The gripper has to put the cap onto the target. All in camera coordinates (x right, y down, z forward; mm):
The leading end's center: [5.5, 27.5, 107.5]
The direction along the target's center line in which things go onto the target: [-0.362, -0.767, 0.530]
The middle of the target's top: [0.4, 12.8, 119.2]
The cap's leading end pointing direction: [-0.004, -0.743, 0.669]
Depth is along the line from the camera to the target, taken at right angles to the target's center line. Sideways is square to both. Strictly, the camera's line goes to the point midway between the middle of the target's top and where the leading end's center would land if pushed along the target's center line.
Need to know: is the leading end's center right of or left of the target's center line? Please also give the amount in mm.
Left, 2 mm
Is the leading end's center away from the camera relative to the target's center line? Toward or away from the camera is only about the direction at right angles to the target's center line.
No
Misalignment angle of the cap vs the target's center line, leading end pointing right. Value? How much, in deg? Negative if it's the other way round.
19
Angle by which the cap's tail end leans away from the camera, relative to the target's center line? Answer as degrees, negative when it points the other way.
-12
